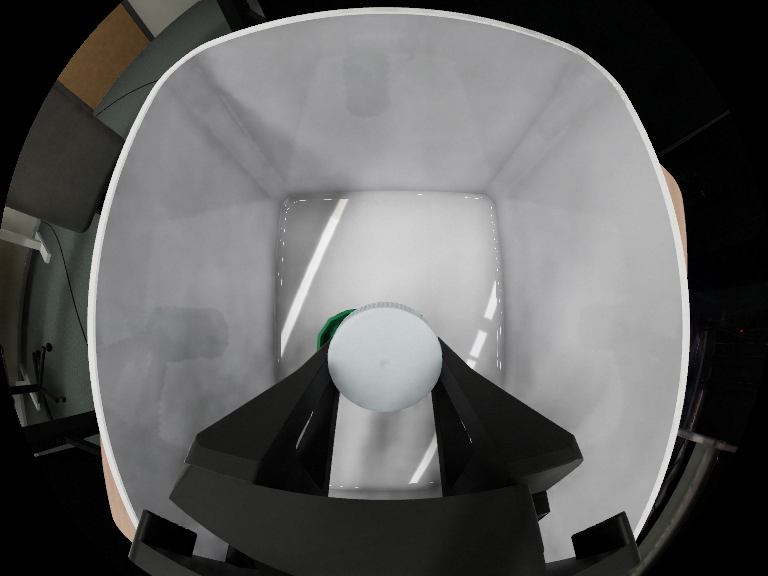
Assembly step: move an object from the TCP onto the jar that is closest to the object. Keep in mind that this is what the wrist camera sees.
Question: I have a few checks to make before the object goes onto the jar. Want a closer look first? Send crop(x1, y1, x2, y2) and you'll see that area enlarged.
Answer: crop(240, 220, 490, 470)
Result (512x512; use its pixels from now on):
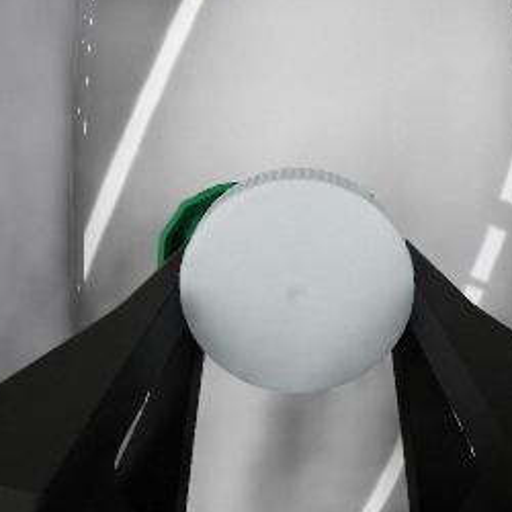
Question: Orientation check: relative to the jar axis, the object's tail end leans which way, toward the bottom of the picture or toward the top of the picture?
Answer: Down
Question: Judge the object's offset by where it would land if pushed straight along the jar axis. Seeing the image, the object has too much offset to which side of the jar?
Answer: The right
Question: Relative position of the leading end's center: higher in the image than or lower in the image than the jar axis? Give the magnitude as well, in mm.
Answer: 0 mm
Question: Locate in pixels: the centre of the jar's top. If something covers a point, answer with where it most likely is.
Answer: x=234, y=263
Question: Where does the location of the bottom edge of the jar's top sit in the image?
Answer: x=235, y=342
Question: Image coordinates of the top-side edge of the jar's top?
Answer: x=234, y=182
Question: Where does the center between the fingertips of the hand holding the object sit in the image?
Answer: x=297, y=261
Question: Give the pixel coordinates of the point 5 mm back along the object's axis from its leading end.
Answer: x=297, y=286
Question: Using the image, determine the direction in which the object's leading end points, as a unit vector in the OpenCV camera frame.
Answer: [0.01, -0.12, 0.99]
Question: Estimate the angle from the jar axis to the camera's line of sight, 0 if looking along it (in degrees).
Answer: 9
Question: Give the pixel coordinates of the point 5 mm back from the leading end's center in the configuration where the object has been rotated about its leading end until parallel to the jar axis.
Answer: x=297, y=280
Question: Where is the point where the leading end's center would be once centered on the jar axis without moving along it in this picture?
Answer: x=224, y=273
